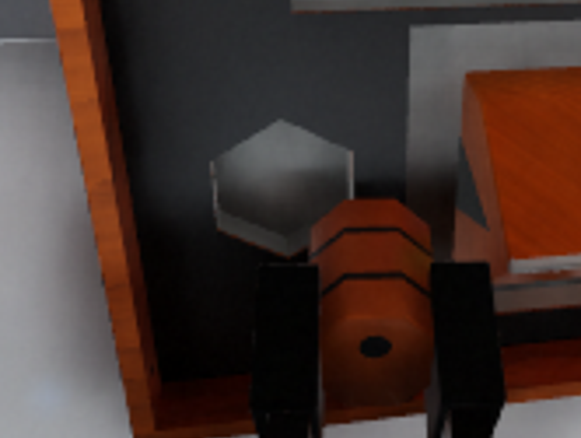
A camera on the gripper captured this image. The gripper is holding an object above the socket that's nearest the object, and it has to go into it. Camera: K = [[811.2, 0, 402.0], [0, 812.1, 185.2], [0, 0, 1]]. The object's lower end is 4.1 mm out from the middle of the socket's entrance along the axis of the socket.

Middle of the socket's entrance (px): (285, 193)
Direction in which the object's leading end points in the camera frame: [-0.06, -0.59, 0.80]
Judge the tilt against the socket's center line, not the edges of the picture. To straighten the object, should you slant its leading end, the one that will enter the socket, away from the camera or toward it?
away
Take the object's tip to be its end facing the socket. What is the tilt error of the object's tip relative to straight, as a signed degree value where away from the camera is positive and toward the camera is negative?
-6.8°
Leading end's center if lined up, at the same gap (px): (287, 209)
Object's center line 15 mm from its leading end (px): (373, 325)
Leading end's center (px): (369, 242)
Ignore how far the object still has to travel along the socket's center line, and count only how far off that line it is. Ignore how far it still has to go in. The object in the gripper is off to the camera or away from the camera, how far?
Away from the camera, 7 mm.
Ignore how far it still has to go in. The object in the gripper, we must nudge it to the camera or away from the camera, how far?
To the camera, 7 mm.
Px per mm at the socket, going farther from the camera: 6.8
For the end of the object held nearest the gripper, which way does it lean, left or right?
left
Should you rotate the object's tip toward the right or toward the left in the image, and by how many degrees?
Toward the left, 7.8°
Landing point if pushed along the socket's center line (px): (365, 225)
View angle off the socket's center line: 28.8°
